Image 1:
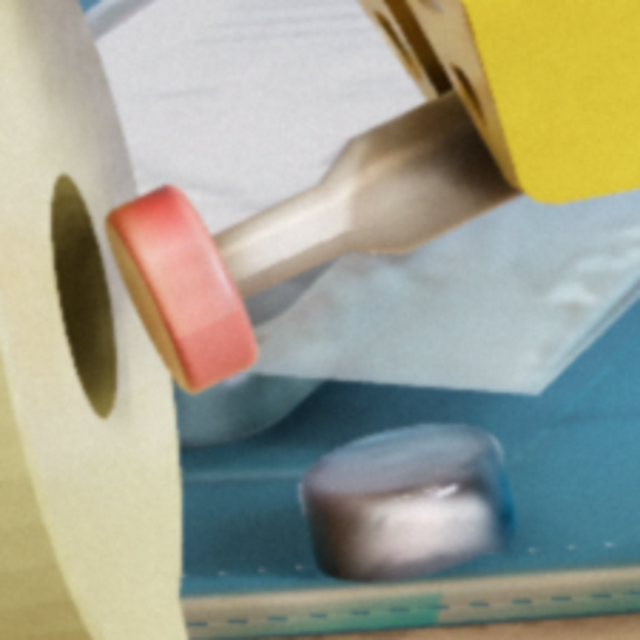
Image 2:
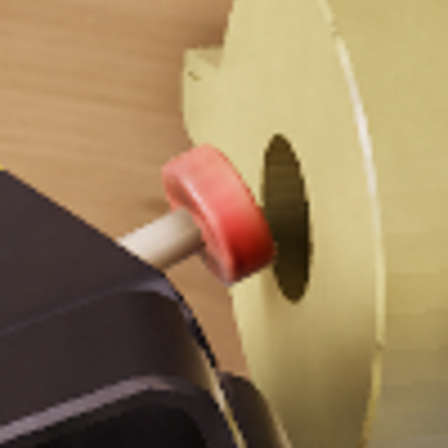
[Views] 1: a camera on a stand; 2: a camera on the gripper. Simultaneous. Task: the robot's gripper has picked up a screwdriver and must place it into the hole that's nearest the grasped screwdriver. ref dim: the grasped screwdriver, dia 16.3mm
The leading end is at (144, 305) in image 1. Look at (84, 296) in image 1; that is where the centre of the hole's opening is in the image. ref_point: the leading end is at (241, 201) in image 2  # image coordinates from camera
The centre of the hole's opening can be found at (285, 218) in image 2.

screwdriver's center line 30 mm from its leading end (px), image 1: (475, 149)
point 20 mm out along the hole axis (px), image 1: (323, 254)
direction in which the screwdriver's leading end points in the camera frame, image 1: [-0.89, 0.42, -0.15]
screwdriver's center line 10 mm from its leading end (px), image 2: (168, 241)
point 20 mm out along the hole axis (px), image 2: (119, 231)
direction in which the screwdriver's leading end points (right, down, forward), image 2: [0.88, -0.46, 0.09]
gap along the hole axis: 5.1 mm
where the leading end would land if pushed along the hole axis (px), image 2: (283, 198)
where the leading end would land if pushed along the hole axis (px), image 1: (83, 316)
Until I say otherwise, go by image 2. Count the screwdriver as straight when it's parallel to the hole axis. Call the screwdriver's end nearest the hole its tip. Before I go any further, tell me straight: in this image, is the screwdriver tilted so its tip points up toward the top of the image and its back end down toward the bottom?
Yes
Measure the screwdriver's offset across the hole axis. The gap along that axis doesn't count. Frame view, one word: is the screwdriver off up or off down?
up
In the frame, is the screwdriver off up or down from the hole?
up
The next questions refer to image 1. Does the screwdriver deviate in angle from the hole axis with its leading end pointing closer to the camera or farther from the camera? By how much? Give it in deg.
closer, 18 degrees
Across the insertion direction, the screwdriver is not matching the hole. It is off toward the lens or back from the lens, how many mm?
Toward the lens, 1.7 mm.
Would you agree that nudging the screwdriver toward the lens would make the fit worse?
Yes
